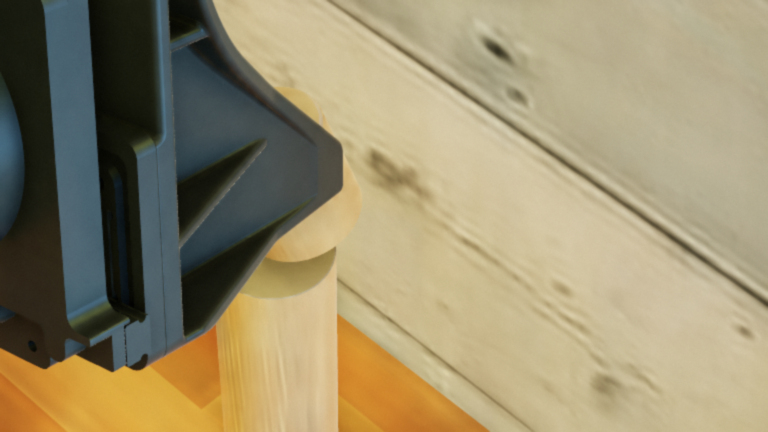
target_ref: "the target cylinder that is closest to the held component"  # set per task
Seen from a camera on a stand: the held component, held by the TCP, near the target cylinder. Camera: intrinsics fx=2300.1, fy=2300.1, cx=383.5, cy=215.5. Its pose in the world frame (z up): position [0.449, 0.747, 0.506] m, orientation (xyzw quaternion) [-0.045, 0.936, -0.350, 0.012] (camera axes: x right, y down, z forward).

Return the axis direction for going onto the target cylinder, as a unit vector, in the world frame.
[0.00, 0.00, -1.00]

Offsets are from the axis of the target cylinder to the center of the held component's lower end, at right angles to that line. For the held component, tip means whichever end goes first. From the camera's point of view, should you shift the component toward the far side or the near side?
The near side

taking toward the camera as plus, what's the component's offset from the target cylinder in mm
-4 mm

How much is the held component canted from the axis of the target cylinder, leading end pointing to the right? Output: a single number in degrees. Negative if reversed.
17

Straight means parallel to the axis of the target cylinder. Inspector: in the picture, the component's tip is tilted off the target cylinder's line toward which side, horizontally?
Right

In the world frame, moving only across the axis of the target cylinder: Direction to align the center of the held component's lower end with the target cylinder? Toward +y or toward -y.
+y

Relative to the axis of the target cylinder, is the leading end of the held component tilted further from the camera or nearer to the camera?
further

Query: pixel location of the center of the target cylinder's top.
(273, 250)

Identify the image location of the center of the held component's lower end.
(303, 211)

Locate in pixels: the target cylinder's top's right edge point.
(336, 248)

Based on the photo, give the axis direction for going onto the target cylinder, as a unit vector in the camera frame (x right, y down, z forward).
[-0.01, 0.66, 0.75]

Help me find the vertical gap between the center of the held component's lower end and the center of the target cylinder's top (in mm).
9

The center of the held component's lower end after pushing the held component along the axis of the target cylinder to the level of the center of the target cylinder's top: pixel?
(304, 237)
